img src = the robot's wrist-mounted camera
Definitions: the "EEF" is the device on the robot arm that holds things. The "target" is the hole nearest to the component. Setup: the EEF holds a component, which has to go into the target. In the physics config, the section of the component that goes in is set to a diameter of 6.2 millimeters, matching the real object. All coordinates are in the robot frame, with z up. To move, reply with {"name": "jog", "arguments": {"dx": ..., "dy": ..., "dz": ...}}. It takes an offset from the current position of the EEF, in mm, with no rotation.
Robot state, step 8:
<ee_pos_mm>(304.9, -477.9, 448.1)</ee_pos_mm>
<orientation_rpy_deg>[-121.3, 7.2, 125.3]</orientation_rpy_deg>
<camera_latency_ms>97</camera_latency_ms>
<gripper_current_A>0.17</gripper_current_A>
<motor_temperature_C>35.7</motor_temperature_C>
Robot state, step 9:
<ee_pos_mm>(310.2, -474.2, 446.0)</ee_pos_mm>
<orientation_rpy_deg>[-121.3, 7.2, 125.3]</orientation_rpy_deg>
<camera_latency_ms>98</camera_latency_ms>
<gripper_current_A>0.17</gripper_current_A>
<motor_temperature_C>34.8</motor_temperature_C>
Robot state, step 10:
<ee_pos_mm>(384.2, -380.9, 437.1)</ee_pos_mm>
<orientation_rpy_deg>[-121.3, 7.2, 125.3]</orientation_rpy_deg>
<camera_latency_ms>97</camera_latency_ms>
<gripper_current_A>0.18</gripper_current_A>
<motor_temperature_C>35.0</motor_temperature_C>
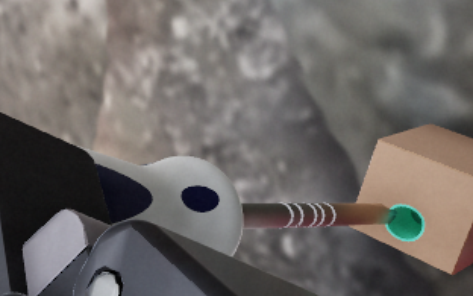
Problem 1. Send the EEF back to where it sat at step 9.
{"name": "jog", "arguments": {"dx": -74.0, "dy": -93.3, "dz": 8.9}}
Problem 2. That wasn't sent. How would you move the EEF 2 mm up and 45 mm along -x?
{"name": "jog", "arguments": {"dx": -45.0, "dy": 0.0, "dz": 2.0}}
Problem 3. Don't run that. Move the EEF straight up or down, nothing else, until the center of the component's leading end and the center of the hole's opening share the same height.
{"name": "jog", "arguments": {"dx": 0.0, "dy": 0.0, "dz": -0.6}}
